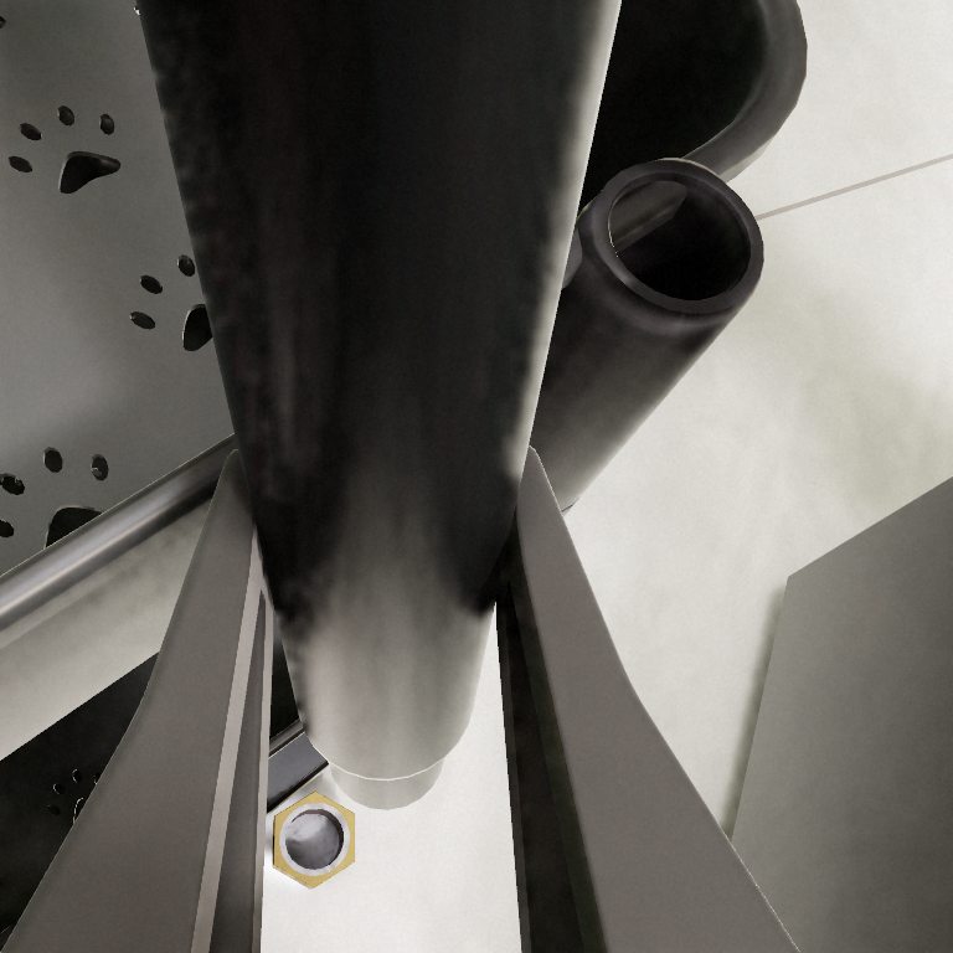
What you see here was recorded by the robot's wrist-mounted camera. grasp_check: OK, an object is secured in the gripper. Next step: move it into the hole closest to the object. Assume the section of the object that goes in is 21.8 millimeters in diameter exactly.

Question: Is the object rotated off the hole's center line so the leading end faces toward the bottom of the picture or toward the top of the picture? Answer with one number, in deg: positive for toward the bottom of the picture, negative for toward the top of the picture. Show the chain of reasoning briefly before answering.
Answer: Leading end at (386, 752)
50 mm back along its center line: (385, 654)
If it were straight, that would be at (424, 709)
The difference has a component of 54.5 px toward the top of the picture
At about 6.93 px/mm, that's 54.5 / 6.93 = 7.9 mm
Its rear end leans asin(7.9 / 50) = 9° that way, so its leading end points toward the bottom of the picture
Answer: 9
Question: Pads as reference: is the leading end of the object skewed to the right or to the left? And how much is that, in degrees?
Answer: 0°
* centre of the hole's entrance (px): (314, 838)
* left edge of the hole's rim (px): (285, 838)
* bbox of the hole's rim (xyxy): [285, 809, 343, 869]
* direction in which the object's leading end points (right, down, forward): [-0.07, 0.50, 0.86]
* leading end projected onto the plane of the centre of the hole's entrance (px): (310, 838)
